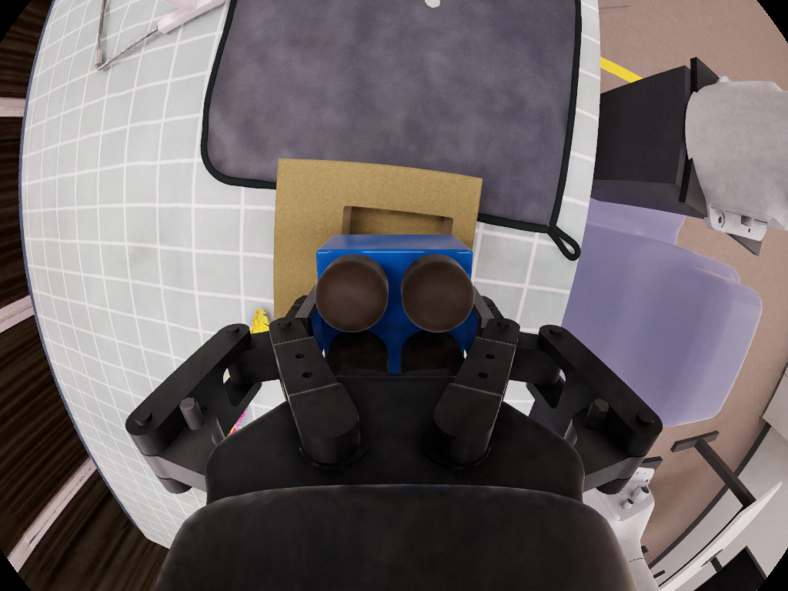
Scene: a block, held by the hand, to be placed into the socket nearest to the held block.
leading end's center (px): (393, 292)
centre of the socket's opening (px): (392, 264)
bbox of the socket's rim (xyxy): [336, 205, 453, 319]
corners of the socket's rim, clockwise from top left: (343, 205), (453, 217), (437, 319), (336, 308)
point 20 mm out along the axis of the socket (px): (392, 273)
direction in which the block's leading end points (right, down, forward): [-0.01, -0.34, 0.94]

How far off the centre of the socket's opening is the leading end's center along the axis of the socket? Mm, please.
Can't tell exactly when looking along the axis: about 15 to 35 mm. A side view would settle it.
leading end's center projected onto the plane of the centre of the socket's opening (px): (394, 279)
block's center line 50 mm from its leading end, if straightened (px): (393, 334)

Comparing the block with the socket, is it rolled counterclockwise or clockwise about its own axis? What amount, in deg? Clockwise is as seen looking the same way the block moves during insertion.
counterclockwise, 6.2°

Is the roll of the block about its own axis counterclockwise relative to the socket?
yes

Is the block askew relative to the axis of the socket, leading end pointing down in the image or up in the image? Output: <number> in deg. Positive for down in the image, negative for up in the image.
-0.8

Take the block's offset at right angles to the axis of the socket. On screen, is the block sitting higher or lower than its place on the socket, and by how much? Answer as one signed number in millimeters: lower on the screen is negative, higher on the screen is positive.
-9 mm
